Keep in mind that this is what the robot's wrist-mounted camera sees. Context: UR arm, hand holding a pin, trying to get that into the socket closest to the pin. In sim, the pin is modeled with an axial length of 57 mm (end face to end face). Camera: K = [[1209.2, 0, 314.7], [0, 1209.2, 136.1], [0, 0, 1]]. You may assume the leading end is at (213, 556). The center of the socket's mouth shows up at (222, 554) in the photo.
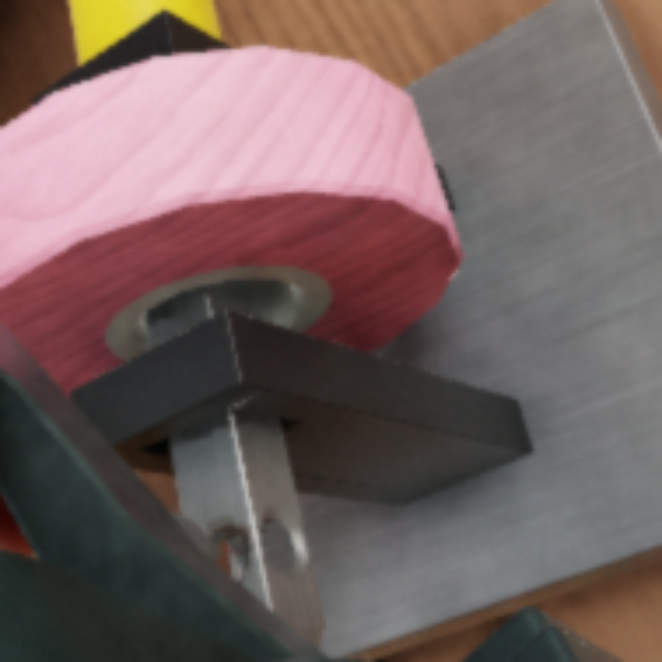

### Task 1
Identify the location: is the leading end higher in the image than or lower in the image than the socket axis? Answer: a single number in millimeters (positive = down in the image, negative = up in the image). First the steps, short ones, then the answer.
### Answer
Leading end at (213, 556), socket at (222, 554)
Gap along the axis ≈ 2.7 mm
Pushed straight in, it lands at (227, 556)
Its miss has a component of 1.7 px down in the image
Scale that way ≈ 8.59 px/mm
Offset = 1.7 / 8.59 = 0.2 mm
Answer: 0.2

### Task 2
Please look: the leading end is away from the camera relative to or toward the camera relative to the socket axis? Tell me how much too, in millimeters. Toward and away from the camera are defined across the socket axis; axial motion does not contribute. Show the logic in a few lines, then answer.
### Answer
Leading end at (213, 556), socket at (222, 554)
Gap along the axis ≈ 2.7 mm
Pushed straight in, it lands at (227, 556)
Its miss has a component of 4.6 px toward the camera
Scale that way ≈ 6.29 px/mm
Offset = 4.6 / 6.29 = 0.7 mm
Answer: 0.7 mm toward

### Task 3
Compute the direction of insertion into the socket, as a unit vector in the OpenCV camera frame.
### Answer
[0.57, 0.30, 0.76]

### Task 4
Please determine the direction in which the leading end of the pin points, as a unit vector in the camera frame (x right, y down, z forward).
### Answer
[0.60, 0.50, 0.63]

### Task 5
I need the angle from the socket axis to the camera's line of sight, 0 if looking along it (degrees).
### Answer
39
